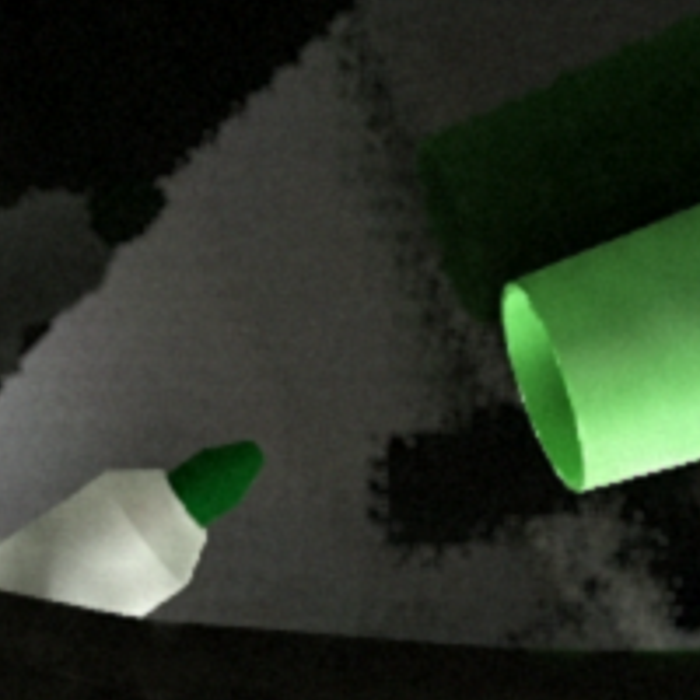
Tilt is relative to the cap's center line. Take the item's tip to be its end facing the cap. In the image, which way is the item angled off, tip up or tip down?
Tip up
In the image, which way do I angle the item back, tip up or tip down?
Tip down
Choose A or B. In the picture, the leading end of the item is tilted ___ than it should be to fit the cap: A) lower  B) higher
B
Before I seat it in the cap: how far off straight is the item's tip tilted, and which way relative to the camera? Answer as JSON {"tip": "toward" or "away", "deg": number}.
{"tip": "toward", "deg": 4.9}
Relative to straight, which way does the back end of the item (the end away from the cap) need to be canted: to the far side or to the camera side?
Camera side
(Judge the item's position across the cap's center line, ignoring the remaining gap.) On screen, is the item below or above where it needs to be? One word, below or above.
above
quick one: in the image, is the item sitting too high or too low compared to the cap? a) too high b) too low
a
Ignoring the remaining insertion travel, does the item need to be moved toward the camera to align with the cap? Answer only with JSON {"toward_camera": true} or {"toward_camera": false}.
{"toward_camera": false}
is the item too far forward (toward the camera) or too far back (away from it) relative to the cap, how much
too far forward, 11 mm
